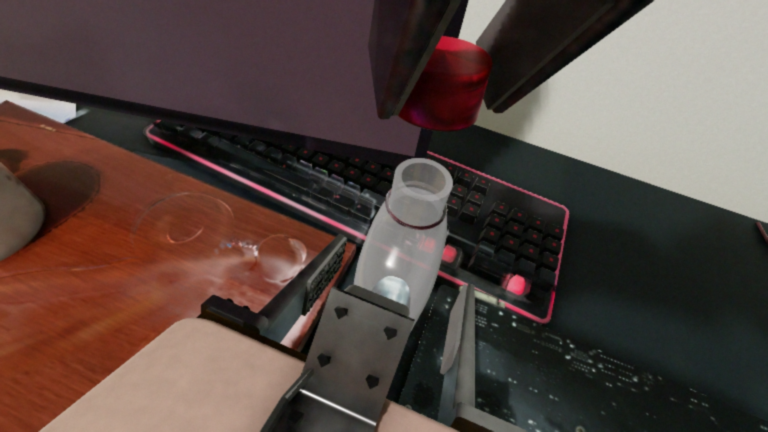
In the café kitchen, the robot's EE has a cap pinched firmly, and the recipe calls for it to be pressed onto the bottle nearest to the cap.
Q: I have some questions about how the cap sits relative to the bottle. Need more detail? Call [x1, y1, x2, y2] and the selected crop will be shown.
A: [330, 0, 600, 270]
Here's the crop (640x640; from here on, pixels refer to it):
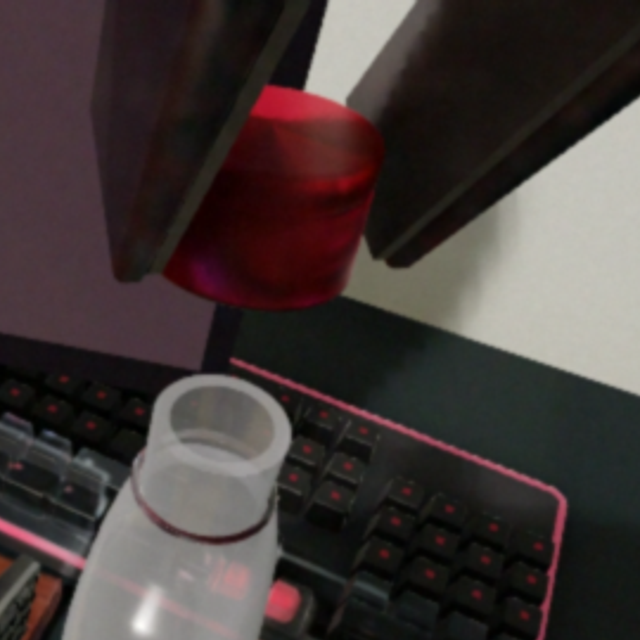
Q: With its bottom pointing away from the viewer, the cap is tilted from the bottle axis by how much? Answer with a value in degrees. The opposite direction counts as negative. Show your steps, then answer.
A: If it were straight, the cap would be seen about 57° from end-on
It's seen about 61° from end-on
Its top leans 61 - 57 = 4° away from the viewer, so its bottom points toward the viewer
=> -4
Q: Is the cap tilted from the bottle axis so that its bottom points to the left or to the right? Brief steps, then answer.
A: Bottom at (249, 251)
10 mm back along its center line: (262, 184)
If it were straight, that would be at (266, 188)
The difference has a component of 4.5 px to the left
At about 7.4 px/mm, that's 4.5 / 7.4 = 0.6 mm
Its top leans asin(0.6 / 10) = 3° that way, so its bottom points to the right
=> Right
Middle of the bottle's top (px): (222, 422)
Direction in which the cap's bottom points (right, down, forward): [-0.07, 0.67, 0.74]
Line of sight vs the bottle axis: 46 deg
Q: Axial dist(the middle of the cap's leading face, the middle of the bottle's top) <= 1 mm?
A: No
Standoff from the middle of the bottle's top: 34.8 mm
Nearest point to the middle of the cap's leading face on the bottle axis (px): (270, 254)
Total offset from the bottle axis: 3.1 mm
